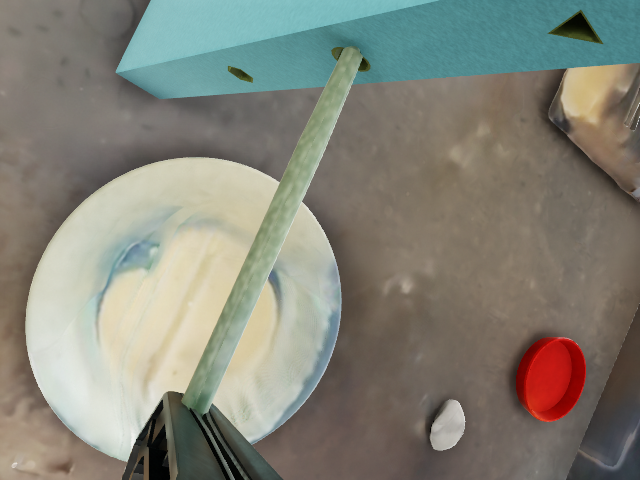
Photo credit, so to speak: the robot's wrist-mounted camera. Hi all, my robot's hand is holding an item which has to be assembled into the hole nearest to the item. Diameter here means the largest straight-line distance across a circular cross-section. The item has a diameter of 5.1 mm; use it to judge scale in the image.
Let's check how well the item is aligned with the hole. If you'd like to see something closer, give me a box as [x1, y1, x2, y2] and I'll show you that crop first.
[250, 0, 450, 200]
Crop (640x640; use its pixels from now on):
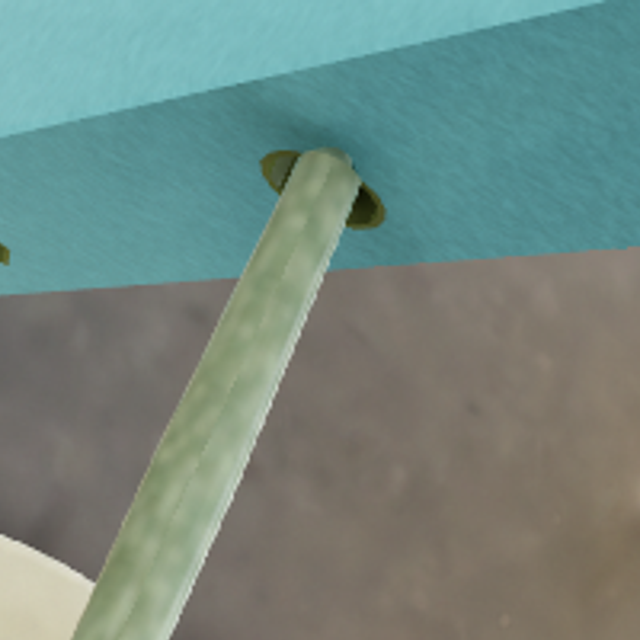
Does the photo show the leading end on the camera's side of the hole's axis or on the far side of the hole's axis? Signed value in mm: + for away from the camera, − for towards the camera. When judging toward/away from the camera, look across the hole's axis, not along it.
-6.0
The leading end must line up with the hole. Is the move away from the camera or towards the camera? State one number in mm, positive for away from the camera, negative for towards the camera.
6.0
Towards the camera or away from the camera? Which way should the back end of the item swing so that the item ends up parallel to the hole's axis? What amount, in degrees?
1° towards
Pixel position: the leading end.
[336, 156]
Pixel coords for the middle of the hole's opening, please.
[322, 191]
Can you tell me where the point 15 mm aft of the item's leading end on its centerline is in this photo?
[236, 380]
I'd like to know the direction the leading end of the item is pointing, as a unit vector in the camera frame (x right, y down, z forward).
[0.40, -0.91, 0.08]
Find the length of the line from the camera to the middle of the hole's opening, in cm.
11.6 cm
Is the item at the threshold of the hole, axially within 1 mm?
yes
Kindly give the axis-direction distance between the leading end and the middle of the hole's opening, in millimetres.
0.3
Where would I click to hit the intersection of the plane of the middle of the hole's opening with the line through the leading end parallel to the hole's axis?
[338, 152]
